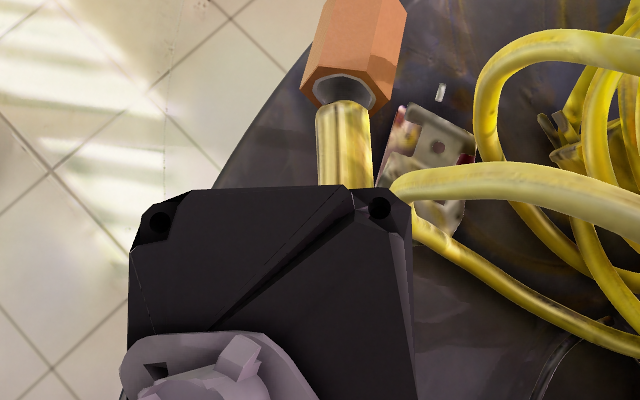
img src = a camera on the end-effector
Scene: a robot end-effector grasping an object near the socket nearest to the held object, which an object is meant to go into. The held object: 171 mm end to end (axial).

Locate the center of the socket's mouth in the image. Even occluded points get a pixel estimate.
[343, 95]

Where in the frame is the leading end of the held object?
[340, 103]

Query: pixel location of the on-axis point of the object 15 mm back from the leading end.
[343, 145]

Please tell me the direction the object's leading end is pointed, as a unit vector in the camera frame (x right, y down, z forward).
[-0.05, -0.98, 0.18]

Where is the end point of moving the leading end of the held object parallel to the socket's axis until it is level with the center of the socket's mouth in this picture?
[343, 94]

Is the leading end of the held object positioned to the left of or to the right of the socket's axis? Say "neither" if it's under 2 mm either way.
neither

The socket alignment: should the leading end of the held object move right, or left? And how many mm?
0 mm

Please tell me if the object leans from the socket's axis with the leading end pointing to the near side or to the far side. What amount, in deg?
15.4 deg to the near side

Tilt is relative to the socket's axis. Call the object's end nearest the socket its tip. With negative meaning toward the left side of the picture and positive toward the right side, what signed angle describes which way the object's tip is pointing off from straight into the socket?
-16.4°

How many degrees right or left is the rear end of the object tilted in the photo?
16.4° right.
